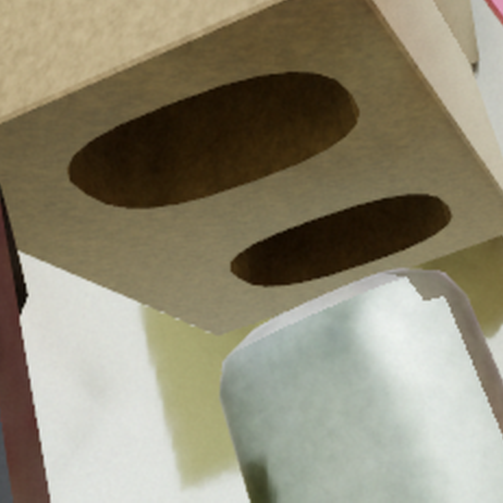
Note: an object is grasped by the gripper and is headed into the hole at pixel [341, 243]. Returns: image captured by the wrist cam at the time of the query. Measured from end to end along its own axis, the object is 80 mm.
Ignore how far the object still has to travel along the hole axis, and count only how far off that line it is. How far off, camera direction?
20.0 mm too close to the camera.
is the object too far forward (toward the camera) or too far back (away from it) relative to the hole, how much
too far forward, 20.0 mm
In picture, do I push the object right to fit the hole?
Yes
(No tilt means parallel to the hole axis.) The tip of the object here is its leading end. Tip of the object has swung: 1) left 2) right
1
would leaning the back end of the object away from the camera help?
no
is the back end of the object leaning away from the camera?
yes
